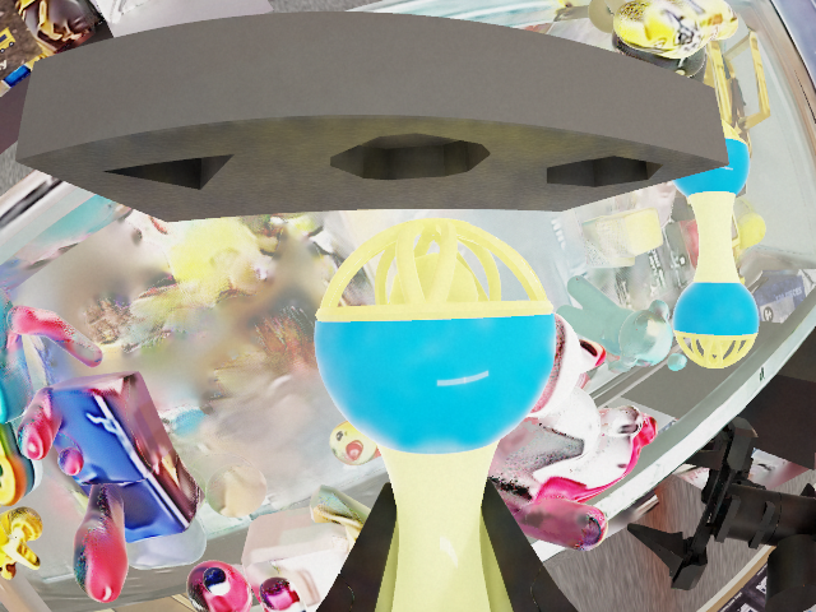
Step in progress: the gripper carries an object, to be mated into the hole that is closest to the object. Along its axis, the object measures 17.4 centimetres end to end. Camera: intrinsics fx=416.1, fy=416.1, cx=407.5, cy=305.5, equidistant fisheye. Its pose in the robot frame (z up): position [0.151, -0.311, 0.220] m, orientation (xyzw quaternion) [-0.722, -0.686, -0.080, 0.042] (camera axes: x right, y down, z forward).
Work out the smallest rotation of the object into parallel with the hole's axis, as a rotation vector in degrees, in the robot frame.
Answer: [0, 4, 1]
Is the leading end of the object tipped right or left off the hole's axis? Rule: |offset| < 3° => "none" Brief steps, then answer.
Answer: Leading end at (431, 220)
50 mm back along its center line: (437, 405)
If it were straight, that would be at (438, 402)
The difference has a component of 1.9 px left
At about 3.65 px/mm, that's 1.9 / 3.65 = 0.5 mm
Its rear end leans asin(0.5 / 50) = 1° that way, so its leading end points right
Answer: none
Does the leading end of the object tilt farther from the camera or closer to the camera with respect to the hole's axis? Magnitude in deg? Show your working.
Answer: If it were straight, the object would be seen about 82° from end-on
It's seen about 78° from end-on
Its rear end leans 82 - 78 = 4° closer to the camera, so its leading end points farther from the camera
Answer: 4° farther
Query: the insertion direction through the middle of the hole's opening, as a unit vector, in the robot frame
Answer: [-1.00, 0.00, 0.00]
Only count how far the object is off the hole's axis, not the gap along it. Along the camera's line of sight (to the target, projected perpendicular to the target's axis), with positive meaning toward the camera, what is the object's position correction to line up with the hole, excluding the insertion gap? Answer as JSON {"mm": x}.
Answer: {"mm": -18.5}
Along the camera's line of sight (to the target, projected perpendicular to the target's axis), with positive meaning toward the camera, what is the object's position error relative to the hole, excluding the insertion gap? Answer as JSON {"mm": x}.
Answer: {"mm": 18.5}
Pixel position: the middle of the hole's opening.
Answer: (410, 160)
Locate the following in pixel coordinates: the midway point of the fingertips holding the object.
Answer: (432, 488)
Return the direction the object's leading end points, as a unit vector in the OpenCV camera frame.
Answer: [-0.03, -1.00, 0.01]
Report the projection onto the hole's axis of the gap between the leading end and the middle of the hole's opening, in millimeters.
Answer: 22.7
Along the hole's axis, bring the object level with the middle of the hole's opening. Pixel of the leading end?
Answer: (426, 141)
